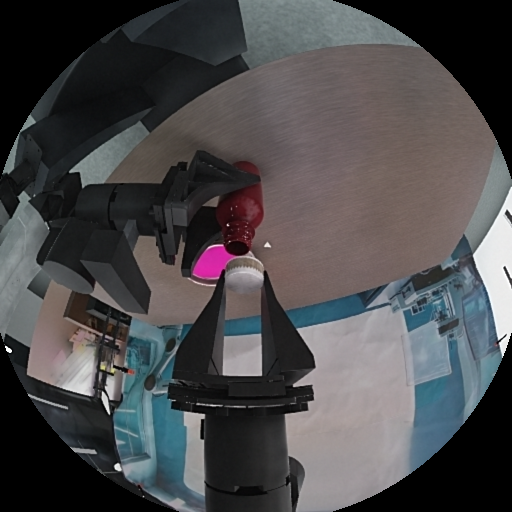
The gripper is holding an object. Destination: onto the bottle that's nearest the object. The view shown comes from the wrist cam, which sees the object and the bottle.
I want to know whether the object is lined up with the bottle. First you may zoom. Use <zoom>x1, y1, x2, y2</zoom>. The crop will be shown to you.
<zoom>200, 190, 300, 290</zoom>
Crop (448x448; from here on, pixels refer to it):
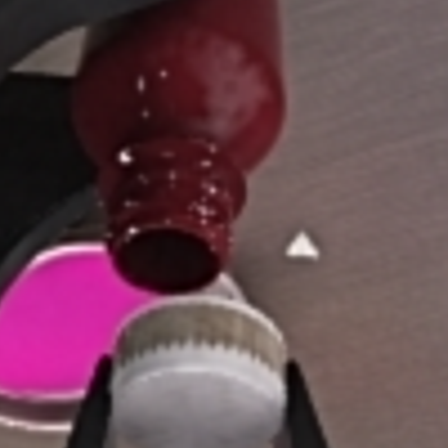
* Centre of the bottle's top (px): (167, 262)
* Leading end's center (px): (198, 352)
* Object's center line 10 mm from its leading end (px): (196, 398)
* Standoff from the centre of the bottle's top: 28.5 mm
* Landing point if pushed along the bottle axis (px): (202, 230)
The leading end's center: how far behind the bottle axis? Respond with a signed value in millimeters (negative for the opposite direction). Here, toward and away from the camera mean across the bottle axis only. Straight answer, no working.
-10.5
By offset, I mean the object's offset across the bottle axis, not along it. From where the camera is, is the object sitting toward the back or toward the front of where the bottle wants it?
front
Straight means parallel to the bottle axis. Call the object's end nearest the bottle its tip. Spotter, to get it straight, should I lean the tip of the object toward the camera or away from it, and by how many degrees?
Toward the camera, 6°
